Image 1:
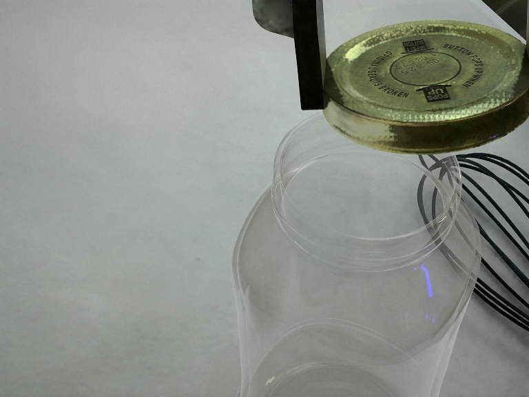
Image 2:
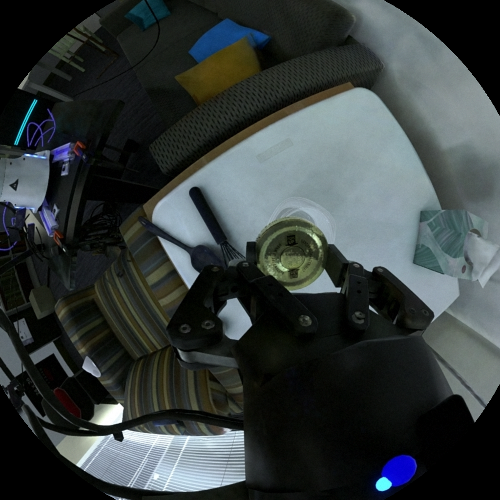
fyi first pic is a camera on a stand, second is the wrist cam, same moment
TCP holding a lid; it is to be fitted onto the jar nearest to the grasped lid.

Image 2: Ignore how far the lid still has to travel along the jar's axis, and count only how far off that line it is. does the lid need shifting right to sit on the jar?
yes
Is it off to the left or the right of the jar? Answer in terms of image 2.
left
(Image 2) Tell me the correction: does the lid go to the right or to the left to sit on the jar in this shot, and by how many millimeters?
To the right, 17 millimeters
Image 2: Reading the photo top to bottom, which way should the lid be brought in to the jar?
Toward the top
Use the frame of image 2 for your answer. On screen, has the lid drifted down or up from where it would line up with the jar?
Down
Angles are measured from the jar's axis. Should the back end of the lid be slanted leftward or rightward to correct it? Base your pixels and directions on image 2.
It should be slanted leftward.
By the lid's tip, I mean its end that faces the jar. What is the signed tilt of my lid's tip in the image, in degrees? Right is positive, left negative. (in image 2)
-8°
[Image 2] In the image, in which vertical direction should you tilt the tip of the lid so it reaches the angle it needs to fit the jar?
Down
